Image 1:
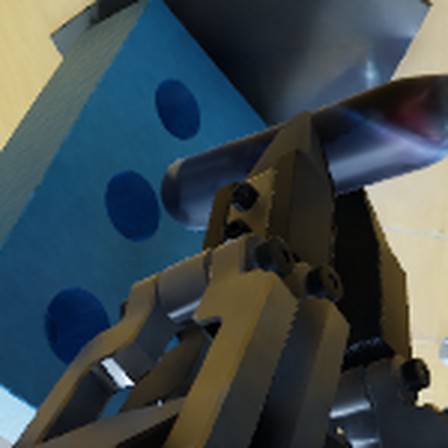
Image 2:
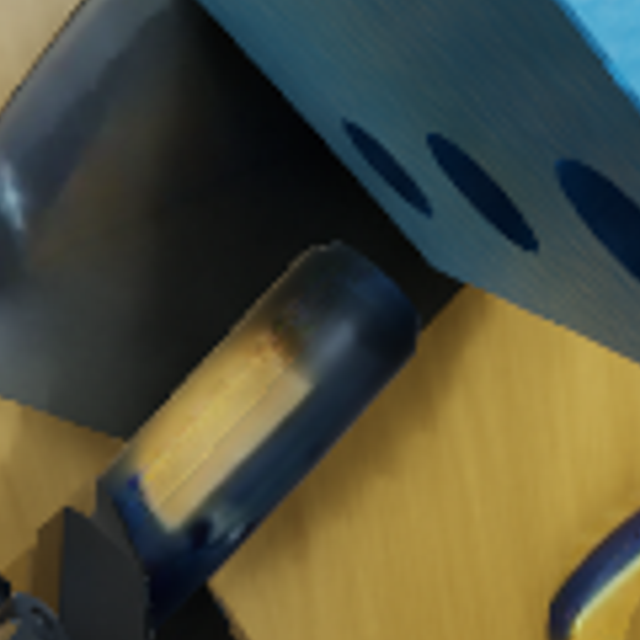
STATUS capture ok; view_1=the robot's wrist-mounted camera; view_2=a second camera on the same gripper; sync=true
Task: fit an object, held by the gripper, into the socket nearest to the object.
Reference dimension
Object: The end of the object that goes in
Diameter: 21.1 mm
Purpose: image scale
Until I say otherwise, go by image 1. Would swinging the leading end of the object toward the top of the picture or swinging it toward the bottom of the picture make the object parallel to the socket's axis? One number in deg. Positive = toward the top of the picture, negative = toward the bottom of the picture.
0
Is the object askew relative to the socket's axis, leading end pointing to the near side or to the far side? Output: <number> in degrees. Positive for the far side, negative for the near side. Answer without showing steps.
+6
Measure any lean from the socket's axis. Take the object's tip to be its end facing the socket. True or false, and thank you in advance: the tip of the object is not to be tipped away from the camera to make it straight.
True
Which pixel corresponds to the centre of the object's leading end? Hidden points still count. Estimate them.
(181, 197)
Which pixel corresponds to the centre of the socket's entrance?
(133, 205)
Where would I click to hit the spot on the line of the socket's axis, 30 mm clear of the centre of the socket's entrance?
(206, 183)
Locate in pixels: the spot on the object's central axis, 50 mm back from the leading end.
(318, 155)
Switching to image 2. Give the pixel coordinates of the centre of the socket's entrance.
(482, 193)
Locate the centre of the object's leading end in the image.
(378, 281)
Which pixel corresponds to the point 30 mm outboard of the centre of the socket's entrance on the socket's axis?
(326, 338)
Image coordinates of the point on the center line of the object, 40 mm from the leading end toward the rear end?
(181, 496)
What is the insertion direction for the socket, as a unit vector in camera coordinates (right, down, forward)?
[0.73, -0.67, -0.13]
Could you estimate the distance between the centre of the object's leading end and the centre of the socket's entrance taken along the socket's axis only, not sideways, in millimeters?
19.5 mm
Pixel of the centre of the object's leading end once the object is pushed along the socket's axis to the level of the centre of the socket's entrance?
(480, 187)
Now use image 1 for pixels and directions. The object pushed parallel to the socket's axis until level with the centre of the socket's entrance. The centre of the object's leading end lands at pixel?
(135, 211)
